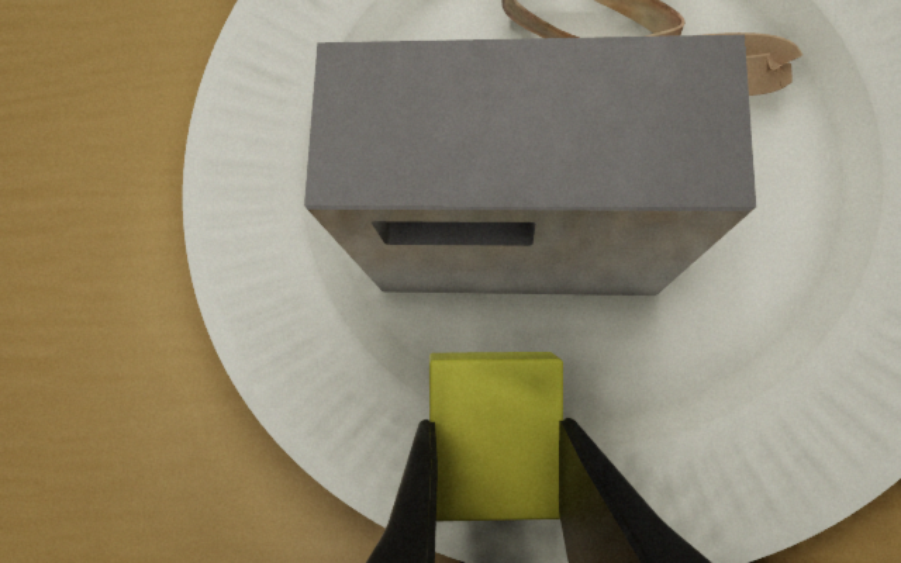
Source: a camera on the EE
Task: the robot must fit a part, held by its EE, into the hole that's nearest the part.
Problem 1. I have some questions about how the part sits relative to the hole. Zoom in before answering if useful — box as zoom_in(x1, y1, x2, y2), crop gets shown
zoom_in(300, 100, 760, 560)
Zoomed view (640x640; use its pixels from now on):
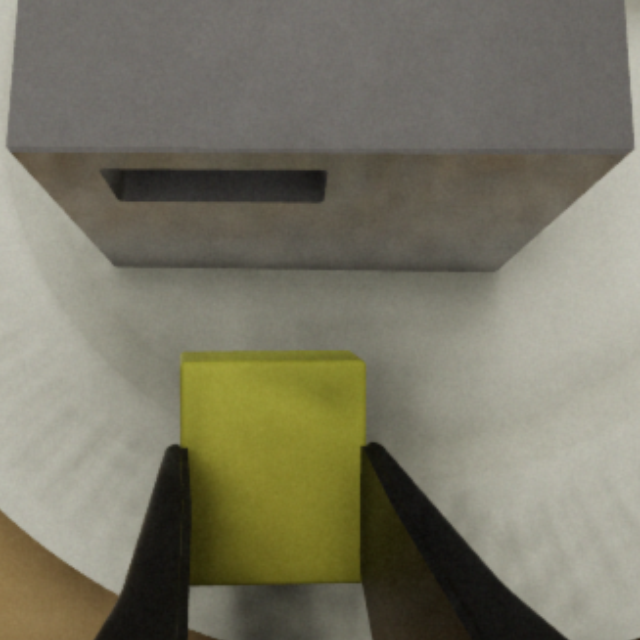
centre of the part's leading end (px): (269, 355)
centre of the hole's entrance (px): (216, 186)
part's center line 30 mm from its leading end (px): (269, 558)
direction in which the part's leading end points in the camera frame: [0.00, -1.00, -0.03]
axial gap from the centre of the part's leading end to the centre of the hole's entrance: 23.6 mm
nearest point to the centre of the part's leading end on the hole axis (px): (211, 349)
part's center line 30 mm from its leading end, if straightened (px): (266, 570)
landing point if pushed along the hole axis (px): (272, 199)
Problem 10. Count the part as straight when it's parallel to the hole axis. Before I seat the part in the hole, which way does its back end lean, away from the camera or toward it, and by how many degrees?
Away from the camera, by 14 degrees.
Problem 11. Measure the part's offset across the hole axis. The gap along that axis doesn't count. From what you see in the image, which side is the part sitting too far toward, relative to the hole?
The right
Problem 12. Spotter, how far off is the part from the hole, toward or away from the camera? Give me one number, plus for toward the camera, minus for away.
-6.3 mm
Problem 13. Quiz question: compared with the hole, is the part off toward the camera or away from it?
Away from it
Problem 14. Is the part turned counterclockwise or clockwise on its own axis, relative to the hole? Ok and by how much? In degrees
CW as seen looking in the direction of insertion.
clockwise, 7°
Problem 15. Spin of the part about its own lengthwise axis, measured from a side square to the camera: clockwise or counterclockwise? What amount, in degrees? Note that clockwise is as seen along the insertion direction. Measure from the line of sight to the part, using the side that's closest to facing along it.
clockwise, 6°
